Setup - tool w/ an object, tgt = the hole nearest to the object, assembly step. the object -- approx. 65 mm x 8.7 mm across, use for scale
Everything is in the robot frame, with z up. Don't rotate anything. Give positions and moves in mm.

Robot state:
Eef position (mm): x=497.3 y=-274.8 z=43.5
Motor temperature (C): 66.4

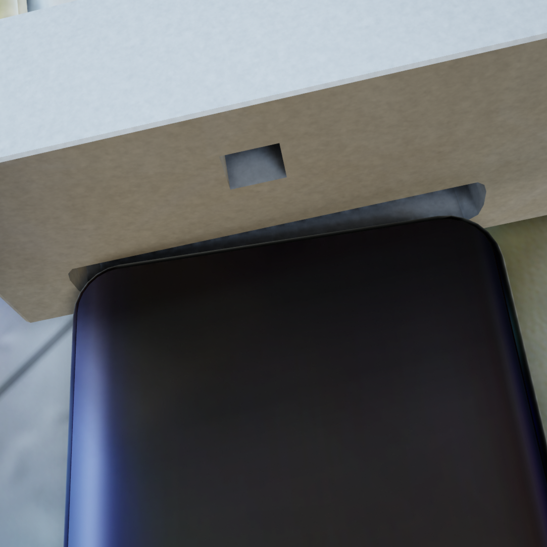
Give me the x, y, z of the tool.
x=497.3 y=-274.8 z=43.5
